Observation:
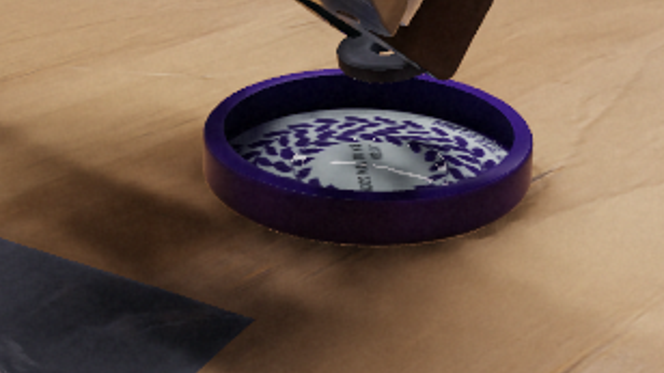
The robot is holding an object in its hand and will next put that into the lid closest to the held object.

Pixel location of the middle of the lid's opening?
(371, 129)
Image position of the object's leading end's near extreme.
(389, 83)
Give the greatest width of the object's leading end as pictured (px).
102
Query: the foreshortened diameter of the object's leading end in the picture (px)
46
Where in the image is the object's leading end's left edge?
(337, 62)
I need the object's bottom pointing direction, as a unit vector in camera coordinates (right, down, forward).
[0.01, 0.83, 0.55]
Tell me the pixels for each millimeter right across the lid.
5.0
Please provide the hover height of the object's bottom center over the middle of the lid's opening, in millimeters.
14.0
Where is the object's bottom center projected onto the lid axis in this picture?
(373, 64)
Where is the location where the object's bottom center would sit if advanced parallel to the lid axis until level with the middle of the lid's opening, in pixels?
(386, 122)
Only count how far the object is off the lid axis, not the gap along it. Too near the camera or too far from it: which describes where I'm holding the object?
Too far from it.
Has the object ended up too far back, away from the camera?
Yes
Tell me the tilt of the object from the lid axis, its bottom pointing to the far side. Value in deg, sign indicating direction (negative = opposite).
5.1
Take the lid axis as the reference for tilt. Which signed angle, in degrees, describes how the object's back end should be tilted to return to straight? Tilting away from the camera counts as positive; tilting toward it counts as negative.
+5.1°
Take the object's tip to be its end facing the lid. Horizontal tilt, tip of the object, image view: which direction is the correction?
Left
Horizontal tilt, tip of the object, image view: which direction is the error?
Right
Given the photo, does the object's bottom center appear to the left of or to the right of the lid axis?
right
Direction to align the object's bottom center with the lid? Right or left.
left
